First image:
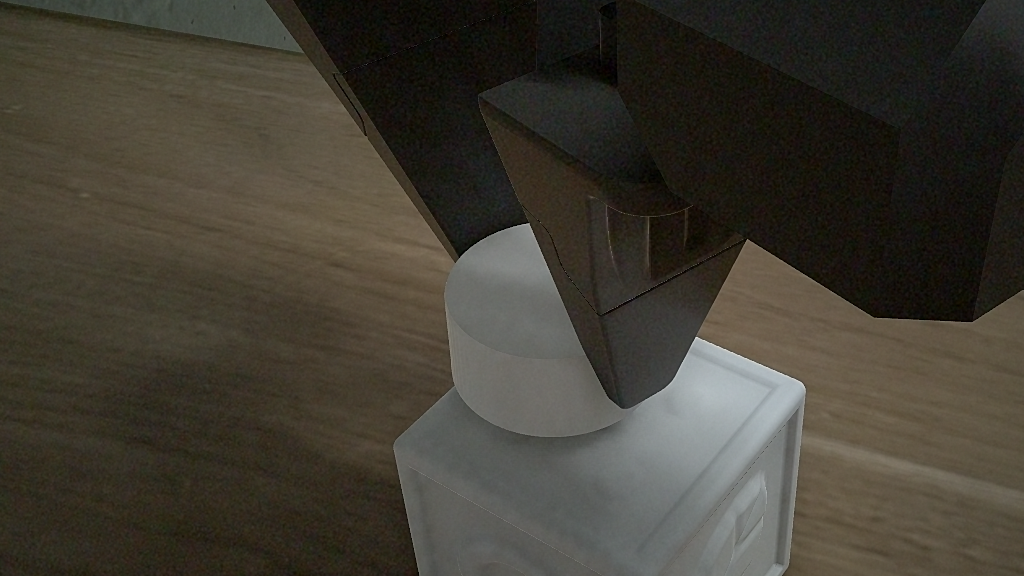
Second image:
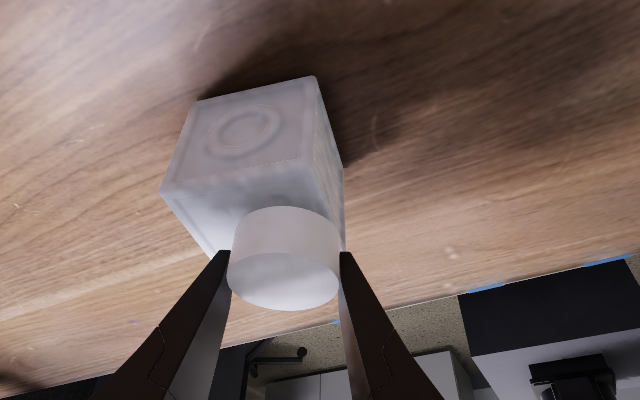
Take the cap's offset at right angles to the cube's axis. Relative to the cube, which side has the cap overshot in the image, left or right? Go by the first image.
Left
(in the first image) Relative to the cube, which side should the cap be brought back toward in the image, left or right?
Right
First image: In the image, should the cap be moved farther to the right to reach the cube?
Yes
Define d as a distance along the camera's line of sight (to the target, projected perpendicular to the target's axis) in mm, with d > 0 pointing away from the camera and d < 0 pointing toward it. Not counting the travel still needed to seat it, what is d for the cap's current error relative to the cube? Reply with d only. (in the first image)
7.7
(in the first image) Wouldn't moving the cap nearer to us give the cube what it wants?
Yes
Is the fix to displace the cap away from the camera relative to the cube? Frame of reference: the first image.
No
